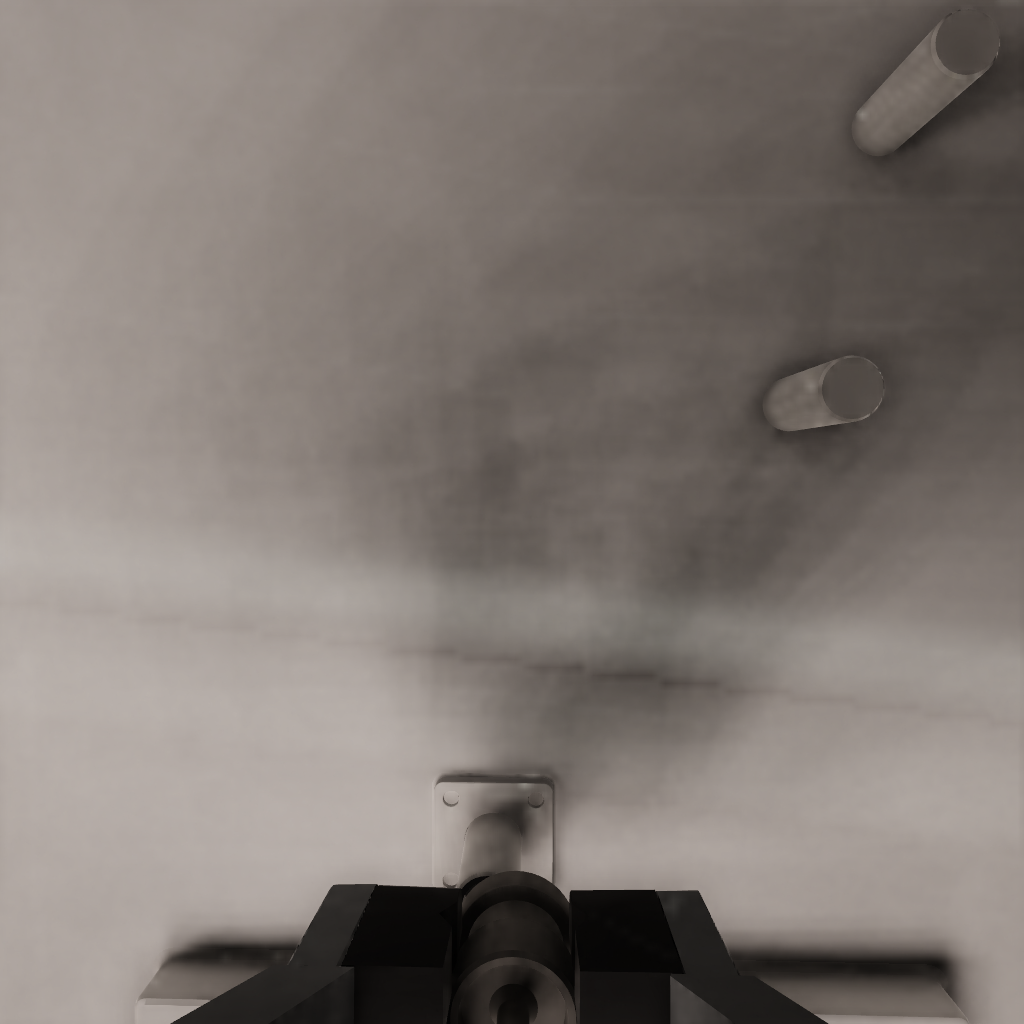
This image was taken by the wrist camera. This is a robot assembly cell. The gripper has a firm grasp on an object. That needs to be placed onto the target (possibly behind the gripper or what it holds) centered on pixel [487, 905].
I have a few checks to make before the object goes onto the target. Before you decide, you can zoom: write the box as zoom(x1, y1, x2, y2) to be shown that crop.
zoom(420, 754, 690, 1024)
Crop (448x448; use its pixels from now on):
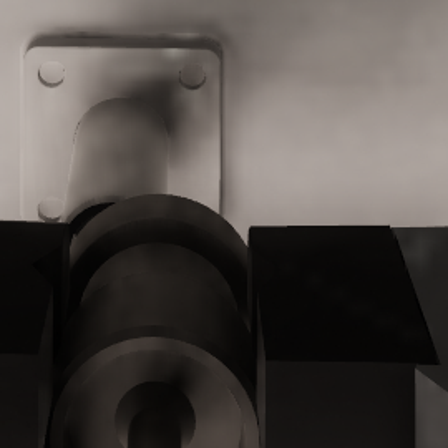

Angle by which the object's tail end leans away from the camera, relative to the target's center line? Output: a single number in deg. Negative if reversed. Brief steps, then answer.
Leading end at (159,289)
10 mm back along its center line: (156,383)
If it were straight, that would be at (157,392)
The difference has a component of 8.5 px towards the camera
At about 14.68 px/mm, that's 8.5 / 14.68 = 0.6 mm
Its tail end leans asin(0.6 / 10) = 3° that way, so its leading end points away from the camera
So: -3

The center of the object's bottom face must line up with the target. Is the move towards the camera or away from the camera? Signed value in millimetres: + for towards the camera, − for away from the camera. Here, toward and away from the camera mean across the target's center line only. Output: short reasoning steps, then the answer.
Leading end at (159,289), target at (111,252)
Gap along the axis ≈ 1.3 mm
Pushed straight on, it lands at (159,278)
Its miss has a component of 22.7 px away from the camera
Scale that way ≈ 12.82 px/mm
Offset = 22.7 / 12.82 = 1.8 mm
So: 1.8

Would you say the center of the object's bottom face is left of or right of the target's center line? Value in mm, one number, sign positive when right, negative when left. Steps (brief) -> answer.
Leading end at (159,289), target at (111,252)
Gap along the axis ≈ 1.3 mm
Pushed straight on, it lands at (159,278)
Its miss has a component of 49.3 px right
Scale that way ≈ 13.32 px/mm
Offset = 49.3 / 13.32 = 3.7 mm
So: 3.7

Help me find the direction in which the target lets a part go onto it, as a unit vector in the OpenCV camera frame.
[0.02, -0.06, 1.00]

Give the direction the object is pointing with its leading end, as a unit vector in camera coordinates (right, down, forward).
[0.03, 0.00, 1.00]
